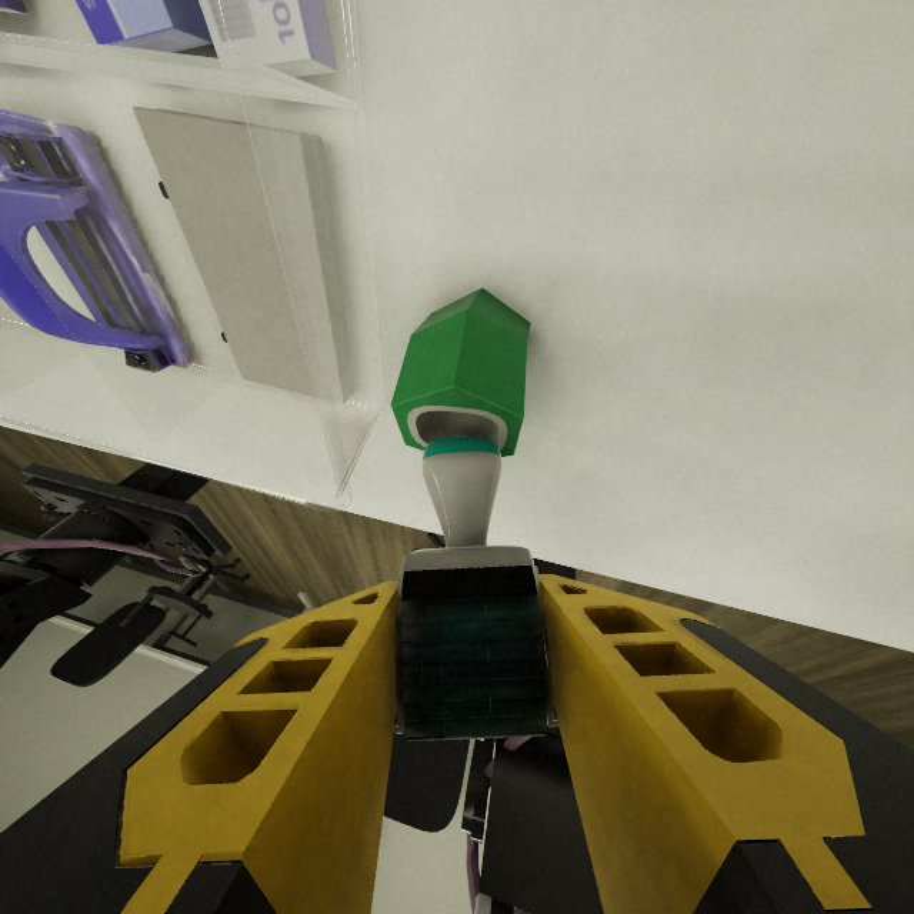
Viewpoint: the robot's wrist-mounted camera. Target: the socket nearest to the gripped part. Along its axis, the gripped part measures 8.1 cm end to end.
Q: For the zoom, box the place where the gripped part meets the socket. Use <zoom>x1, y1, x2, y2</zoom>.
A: <zoom>270, 350, 760, 840</zoom>
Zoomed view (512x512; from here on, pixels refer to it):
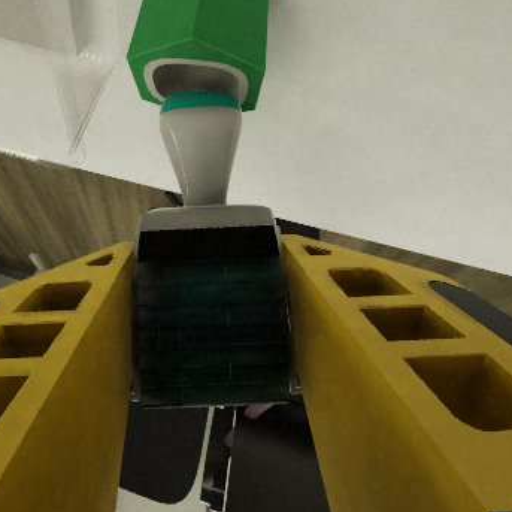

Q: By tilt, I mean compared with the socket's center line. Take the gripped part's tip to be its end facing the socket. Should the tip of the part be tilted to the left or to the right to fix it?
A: The tip should be tilted to the right.

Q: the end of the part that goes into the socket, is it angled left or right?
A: left

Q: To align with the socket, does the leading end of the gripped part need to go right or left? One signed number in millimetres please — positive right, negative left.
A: -2.1

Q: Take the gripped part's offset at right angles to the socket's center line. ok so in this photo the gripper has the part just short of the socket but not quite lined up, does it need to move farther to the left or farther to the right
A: farther to the left

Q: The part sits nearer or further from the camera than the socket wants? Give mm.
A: Further, 4.9 mm.

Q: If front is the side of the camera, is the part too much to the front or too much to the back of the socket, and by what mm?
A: Too much to the back, 4.9 mm.

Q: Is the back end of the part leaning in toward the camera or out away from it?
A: toward

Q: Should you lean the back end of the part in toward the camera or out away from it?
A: away
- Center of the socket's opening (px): (195, 87)
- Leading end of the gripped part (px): (199, 100)
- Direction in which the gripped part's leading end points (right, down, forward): [-0.04, -0.88, 0.48]
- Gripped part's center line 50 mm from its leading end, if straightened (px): (176, 257)
